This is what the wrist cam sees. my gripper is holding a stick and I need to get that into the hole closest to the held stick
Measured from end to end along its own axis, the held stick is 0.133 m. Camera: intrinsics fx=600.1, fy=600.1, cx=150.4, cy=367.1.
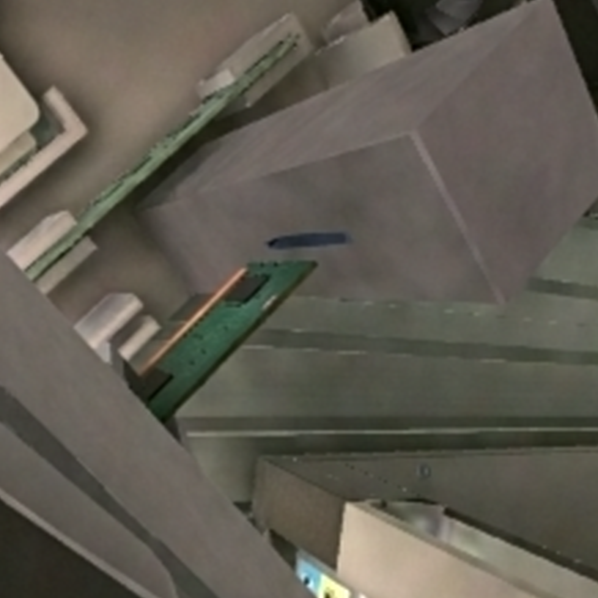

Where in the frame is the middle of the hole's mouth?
(303, 240)

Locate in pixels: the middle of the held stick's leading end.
(280, 263)

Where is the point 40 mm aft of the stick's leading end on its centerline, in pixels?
(177, 368)

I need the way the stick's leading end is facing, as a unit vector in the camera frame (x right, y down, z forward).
[0.69, -0.70, 0.18]

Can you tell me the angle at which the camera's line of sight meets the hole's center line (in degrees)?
60.4°

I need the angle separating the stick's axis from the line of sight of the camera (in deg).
64.5°

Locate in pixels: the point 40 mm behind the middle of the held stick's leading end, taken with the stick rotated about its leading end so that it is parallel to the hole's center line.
(177, 367)

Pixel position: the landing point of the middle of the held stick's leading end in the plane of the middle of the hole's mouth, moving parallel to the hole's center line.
(292, 251)

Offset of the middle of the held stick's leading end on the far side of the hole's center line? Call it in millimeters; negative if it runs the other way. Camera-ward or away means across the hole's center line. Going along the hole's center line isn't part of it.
7.7

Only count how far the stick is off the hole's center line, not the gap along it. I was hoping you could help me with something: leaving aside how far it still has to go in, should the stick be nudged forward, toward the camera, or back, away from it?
forward

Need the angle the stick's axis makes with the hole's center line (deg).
1.3°
